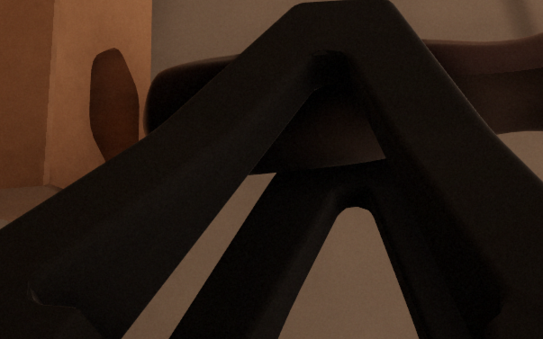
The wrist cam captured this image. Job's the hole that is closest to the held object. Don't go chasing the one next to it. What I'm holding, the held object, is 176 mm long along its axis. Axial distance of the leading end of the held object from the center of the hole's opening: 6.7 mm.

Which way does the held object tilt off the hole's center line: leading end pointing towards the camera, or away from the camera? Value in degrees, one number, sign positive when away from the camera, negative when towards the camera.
-1
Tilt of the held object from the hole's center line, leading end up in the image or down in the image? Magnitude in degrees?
1° down
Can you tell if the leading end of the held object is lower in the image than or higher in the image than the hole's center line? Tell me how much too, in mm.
3 mm lower
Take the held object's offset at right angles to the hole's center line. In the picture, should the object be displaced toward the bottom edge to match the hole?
No
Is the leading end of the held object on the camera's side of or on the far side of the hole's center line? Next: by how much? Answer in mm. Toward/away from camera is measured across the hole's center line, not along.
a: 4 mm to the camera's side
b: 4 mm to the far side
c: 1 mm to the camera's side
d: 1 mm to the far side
a
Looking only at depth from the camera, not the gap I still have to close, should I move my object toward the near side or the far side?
Toward the far side.
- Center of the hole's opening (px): (116, 109)
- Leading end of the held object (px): (149, 125)
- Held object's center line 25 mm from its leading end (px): (310, 107)
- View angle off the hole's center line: 67°
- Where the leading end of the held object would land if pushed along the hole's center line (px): (109, 129)
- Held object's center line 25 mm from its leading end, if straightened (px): (310, 111)
